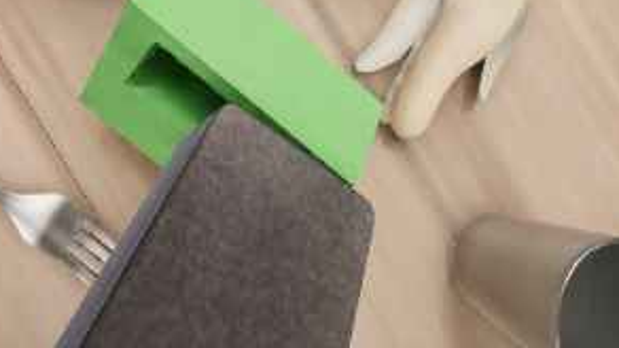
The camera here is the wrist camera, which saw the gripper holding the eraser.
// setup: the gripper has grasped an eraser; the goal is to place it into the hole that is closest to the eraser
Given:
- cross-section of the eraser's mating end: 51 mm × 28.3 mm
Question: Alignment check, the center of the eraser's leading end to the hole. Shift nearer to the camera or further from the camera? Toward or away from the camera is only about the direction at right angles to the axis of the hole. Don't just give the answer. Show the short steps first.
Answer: Leading end at [278, 165], hole at [206, 120]
Gap along the axis ≈ 4.9 mm
Pushed straight in, it lands at [285, 152]
Its miss has a component of 14.5 px nearer to the camera
Scale that way ≈ 1.74 px/mm
Offset = 14.5 / 1.74 = 8.3 mm
Answer: further
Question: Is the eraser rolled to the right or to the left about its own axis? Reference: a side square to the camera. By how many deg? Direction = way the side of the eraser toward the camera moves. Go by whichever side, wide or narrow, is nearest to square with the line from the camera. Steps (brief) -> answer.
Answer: Across its leading end, its midline runs from [211, 116] to [342, 212]
Square to the camera, that would run from [203, 132] to [359, 202]
So it's rolled about 23° to the right
Answer: right, 23°
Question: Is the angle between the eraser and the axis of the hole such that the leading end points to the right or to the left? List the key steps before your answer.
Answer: Leading end at [278, 165]
30 mm back along its center line: [237, 269]
If it were straight, that would be at [228, 264]
The difference has a component of 9.1 px to the right
At about 4.27 px/mm, that's 9.1 / 4.27 = 2.1 mm
Its tail end leans asin(2.1 / 30) = 4° that way, so its leading end points to the left
Answer: left
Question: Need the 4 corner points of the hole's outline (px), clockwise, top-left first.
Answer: [154, 39], [302, 161], [248, 186], [123, 84]
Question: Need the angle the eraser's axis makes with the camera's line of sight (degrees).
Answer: 60°
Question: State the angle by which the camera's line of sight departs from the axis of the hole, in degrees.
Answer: 60°
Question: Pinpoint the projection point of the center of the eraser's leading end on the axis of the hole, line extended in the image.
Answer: [198, 132]
